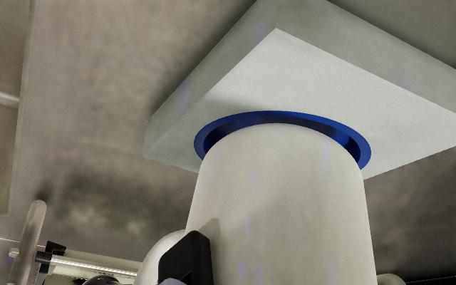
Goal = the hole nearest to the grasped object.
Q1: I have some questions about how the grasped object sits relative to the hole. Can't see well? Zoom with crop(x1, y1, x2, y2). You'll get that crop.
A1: crop(150, 0, 430, 280)
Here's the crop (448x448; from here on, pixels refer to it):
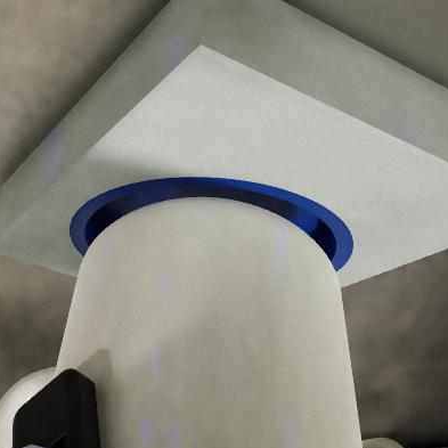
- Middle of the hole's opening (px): [207, 247]
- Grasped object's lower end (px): [206, 290]
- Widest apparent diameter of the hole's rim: 252 px
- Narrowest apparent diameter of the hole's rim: 105 px
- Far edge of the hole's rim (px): [205, 292]
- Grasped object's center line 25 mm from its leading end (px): [201, 349]
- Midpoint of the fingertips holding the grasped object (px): [74, 407]
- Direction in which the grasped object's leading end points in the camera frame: [0.15, -0.65, 0.75]
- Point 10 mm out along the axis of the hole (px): [206, 274]
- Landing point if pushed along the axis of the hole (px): [209, 241]

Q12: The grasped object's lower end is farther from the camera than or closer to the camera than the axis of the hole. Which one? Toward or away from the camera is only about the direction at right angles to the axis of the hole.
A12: Closer

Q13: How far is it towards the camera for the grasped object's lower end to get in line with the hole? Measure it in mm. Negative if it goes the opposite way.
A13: -4.5

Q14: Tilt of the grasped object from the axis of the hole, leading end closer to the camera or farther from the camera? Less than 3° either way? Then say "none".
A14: Farther

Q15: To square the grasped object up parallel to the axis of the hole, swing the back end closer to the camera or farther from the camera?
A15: Farther
